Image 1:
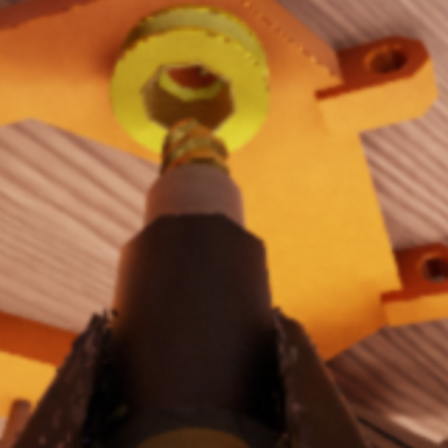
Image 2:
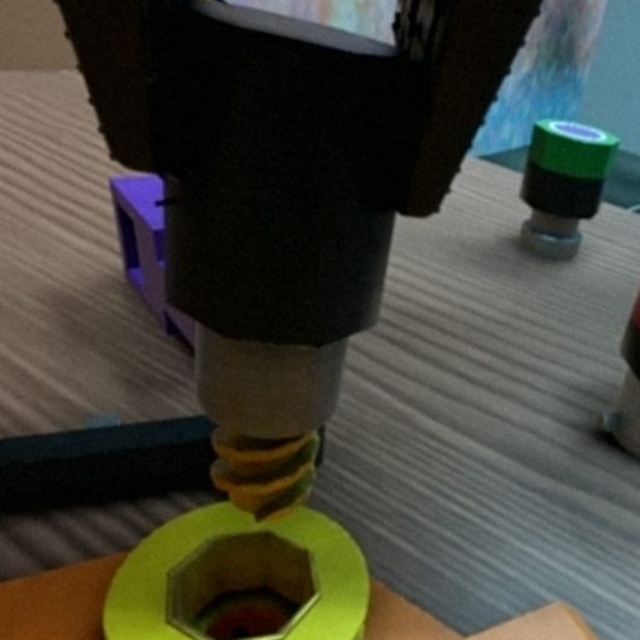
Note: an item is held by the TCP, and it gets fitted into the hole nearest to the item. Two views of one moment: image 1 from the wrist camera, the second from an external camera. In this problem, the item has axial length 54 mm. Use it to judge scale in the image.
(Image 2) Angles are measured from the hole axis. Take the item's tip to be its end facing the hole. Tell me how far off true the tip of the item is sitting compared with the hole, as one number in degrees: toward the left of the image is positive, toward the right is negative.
3°
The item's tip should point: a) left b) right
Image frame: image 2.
b
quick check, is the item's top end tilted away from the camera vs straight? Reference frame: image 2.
yes
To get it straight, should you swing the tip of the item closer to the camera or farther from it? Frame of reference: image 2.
farther
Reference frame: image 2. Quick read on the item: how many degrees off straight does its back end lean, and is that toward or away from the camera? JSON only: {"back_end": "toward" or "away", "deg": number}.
{"back_end": "away", "deg": 2}
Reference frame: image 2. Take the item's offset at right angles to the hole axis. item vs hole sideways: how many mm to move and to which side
2 mm, left
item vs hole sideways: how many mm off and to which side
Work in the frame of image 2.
2 mm, right
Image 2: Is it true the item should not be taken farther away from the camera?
Yes
